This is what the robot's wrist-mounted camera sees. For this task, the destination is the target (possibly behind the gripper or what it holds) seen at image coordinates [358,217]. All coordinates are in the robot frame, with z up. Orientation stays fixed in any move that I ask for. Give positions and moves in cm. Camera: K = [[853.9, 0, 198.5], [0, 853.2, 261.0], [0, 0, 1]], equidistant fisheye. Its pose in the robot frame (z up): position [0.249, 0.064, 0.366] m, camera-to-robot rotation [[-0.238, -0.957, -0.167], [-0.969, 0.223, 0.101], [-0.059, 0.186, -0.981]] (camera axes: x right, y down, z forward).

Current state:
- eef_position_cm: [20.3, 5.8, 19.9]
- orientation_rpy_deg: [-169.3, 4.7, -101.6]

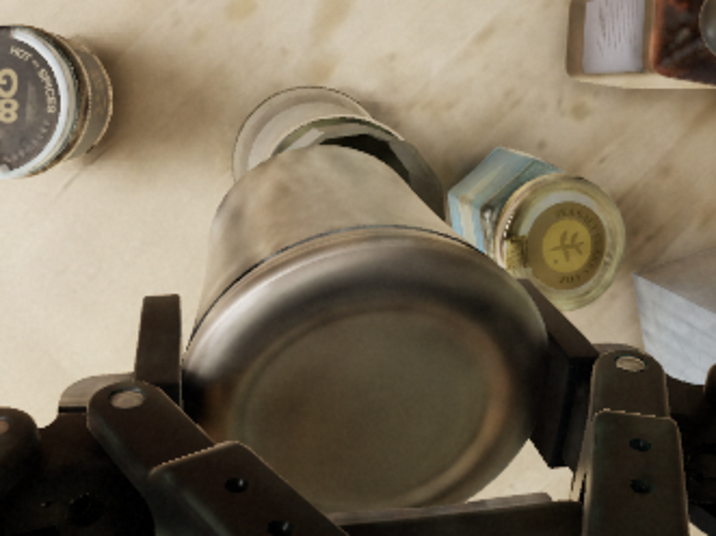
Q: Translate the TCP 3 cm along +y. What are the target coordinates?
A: [20.3, 8.8, 19.9]
